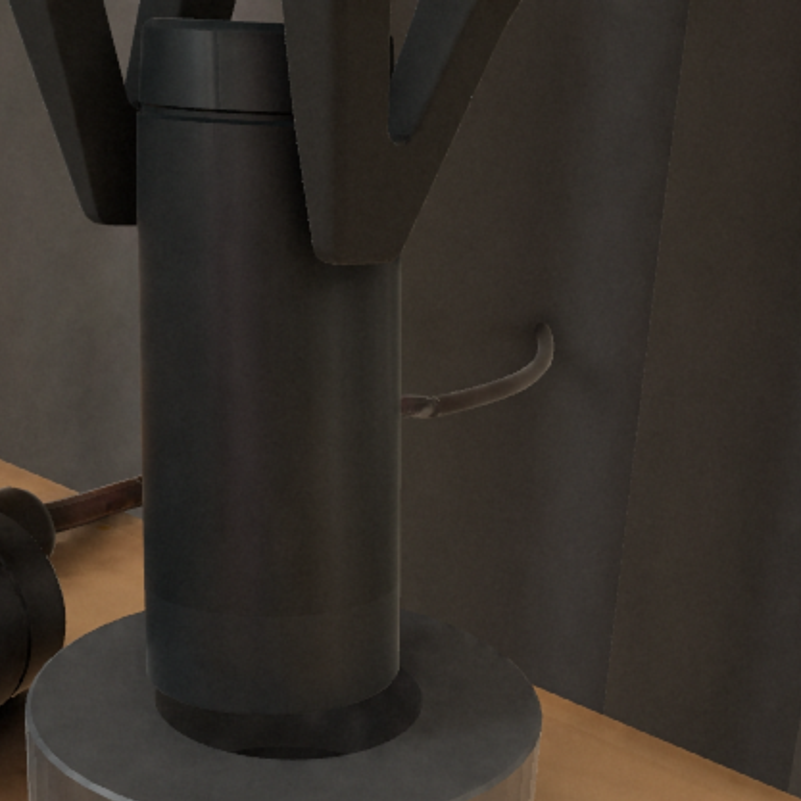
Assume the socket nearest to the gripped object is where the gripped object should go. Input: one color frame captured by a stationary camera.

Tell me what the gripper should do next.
Tilt the gripped object's rear end 2° to the right and 6° nearer to the camera, pivoting on its lower end. Move the gripped object 2 mm to the right. Then slide it straight in.
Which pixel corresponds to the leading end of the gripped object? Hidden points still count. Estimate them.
(274, 668)
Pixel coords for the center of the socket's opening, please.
(290, 694)
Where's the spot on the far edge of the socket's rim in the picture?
(291, 637)
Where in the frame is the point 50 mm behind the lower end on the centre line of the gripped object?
(271, 316)
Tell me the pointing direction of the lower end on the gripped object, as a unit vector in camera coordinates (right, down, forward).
[-0.04, 0.95, 0.32]
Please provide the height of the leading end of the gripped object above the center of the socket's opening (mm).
4 mm
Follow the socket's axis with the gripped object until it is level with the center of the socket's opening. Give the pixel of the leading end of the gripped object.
(273, 695)
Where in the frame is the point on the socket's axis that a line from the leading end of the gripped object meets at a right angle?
(291, 667)
